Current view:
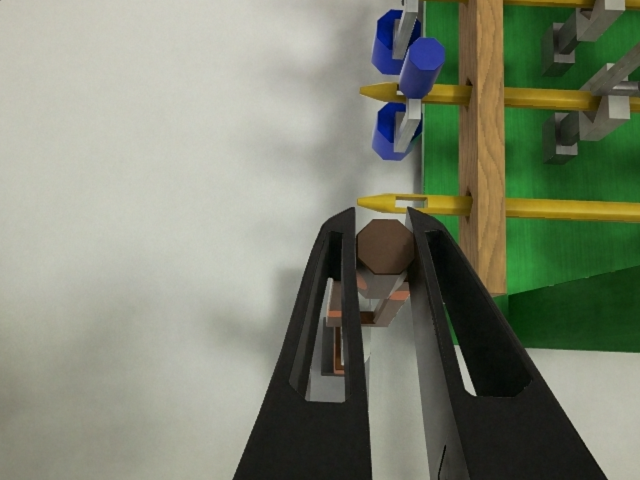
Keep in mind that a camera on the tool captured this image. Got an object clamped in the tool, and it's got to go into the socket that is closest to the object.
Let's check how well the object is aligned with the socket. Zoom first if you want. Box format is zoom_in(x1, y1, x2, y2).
zoom_in(280, 310, 390, 420)
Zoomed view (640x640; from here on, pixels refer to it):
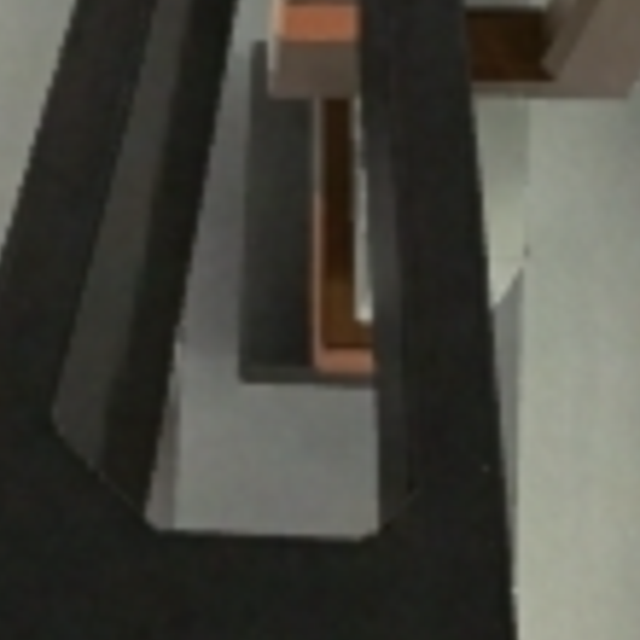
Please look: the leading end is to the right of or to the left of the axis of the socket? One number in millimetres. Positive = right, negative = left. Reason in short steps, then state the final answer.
Leading end at (381, 233), socket at (347, 214)
Gap along the axis ≈ 13.9 mm
Pushed straight in, it lands at (371, 230)
Its miss has a component of 24.5 px right
Scale that way ≈ 13.18 px/mm
Offset = 24.5 / 13.18 = 1.9 mm
Final answer: 1.9
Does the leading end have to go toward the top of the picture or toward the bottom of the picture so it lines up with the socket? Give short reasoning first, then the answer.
Leading end at (381, 233), socket at (347, 214)
Gap along the axis ≈ 13.9 mm
Pushed straight in, it lands at (371, 230)
Its miss has a component of 15.6 px toward the bottom of the picture
Scale that way ≈ 13.41 px/mm
Offset = 15.6 / 13.41 = 1.2 mm
Final answer: Up
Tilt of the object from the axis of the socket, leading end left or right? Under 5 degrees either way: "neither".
neither
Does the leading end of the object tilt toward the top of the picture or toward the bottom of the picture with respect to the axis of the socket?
Down
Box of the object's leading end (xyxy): [312, 94, 453, 376]
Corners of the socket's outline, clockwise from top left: (251, 39), (455, 48), (444, 392), (237, 382)
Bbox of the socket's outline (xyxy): [237, 39, 455, 392]
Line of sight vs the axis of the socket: 3 degrees
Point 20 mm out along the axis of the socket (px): (360, 218)
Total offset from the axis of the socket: 2.2 mm
